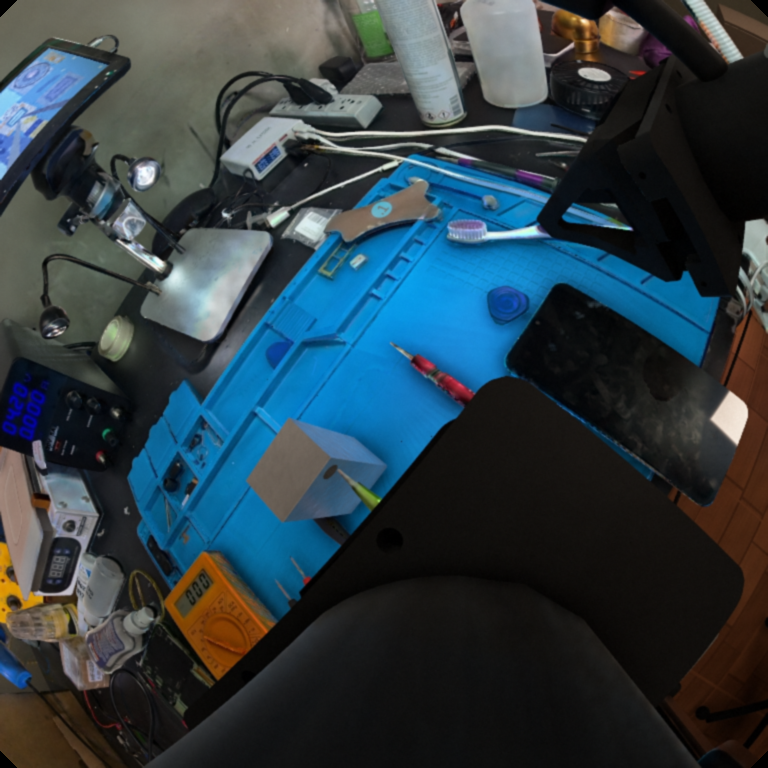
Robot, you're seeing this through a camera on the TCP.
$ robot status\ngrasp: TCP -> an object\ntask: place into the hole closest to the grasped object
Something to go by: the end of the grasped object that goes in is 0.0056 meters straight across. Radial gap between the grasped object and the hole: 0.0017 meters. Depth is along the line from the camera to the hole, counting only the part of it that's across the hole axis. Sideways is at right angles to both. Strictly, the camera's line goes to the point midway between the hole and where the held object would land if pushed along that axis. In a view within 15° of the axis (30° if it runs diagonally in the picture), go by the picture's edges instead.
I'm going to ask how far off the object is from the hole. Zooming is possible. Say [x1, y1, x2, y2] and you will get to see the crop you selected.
[290, 430, 390, 530]
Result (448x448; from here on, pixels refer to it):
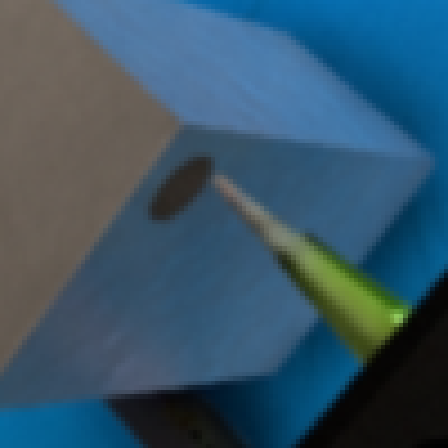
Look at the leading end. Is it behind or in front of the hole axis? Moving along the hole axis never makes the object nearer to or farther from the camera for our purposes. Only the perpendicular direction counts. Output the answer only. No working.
in front
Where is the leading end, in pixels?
(215, 177)
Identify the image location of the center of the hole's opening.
(181, 188)
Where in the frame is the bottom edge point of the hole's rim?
(151, 220)
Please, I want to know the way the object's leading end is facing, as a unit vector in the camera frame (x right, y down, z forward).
[-0.72, -0.55, 0.42]
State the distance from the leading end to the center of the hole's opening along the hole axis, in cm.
0.30
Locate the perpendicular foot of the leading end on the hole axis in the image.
(201, 207)
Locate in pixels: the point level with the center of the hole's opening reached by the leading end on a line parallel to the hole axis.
(195, 159)
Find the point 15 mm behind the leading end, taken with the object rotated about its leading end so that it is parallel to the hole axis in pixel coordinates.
(321, 274)
